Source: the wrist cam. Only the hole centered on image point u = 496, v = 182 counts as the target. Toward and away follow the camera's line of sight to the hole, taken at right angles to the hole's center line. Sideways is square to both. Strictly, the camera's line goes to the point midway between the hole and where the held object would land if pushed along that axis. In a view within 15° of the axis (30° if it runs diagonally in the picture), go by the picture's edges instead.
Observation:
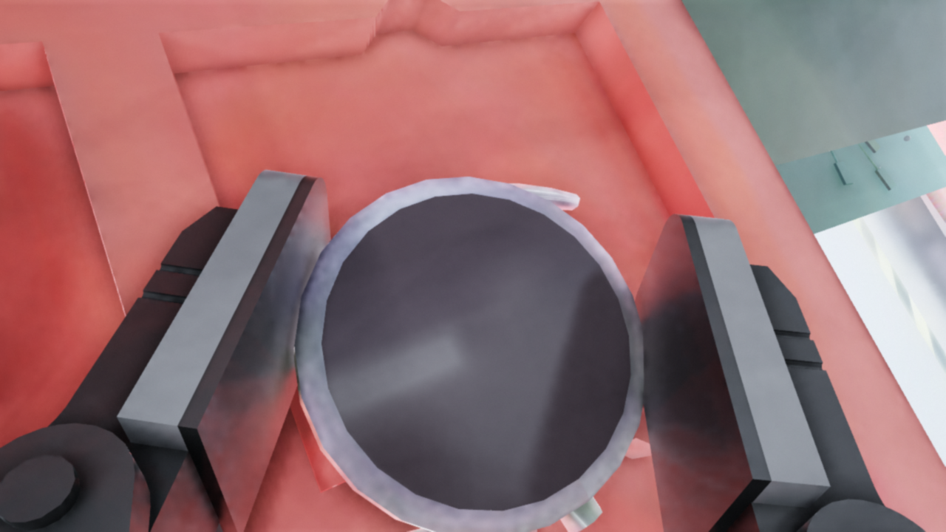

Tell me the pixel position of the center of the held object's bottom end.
(464, 356)

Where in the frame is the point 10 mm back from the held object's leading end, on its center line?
(485, 340)

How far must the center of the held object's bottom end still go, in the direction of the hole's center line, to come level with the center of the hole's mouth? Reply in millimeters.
7.7 mm

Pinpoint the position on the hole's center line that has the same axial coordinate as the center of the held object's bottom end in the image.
(515, 160)

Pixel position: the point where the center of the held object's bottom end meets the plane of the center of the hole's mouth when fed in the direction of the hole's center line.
(445, 369)

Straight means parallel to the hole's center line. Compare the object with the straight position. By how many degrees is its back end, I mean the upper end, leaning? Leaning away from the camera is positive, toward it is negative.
-6.5°

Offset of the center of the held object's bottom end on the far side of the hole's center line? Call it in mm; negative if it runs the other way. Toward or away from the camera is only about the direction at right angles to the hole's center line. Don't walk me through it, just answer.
-31.4

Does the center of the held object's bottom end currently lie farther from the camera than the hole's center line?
no

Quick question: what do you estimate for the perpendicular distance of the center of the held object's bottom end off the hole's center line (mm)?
35.4 mm
